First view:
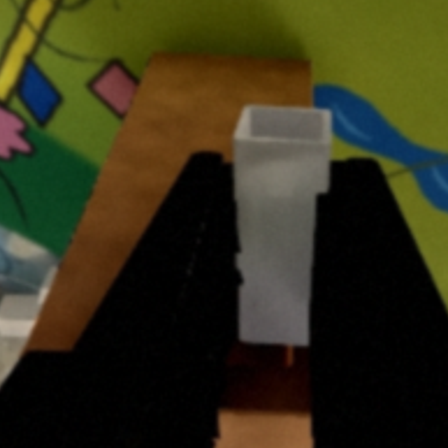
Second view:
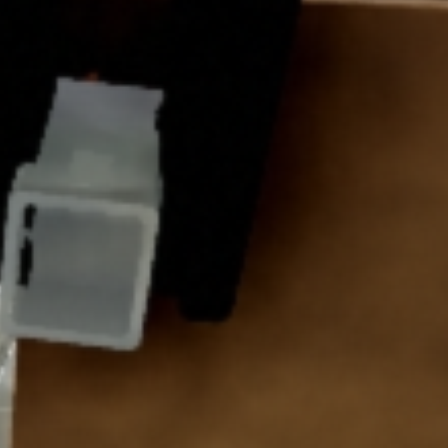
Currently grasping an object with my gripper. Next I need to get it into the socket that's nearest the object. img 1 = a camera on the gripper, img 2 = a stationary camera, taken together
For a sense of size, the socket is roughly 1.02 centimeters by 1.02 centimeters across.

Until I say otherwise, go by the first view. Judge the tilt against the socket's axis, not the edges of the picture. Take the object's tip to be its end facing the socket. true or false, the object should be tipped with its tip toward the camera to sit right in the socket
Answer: false

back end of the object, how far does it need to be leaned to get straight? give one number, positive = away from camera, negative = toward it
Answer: -11.5°

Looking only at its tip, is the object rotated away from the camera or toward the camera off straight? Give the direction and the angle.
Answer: Toward the camera, 11.5°

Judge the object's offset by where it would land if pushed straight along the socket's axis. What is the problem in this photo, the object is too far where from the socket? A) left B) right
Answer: B

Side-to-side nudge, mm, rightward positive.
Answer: -3.2 mm

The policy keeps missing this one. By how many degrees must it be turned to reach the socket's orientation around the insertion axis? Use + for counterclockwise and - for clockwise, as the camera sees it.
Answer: 3.1°

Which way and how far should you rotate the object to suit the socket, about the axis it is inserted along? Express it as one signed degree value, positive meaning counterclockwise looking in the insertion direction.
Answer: +3.1°

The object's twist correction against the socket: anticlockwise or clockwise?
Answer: The twist correction is anticlockwise.
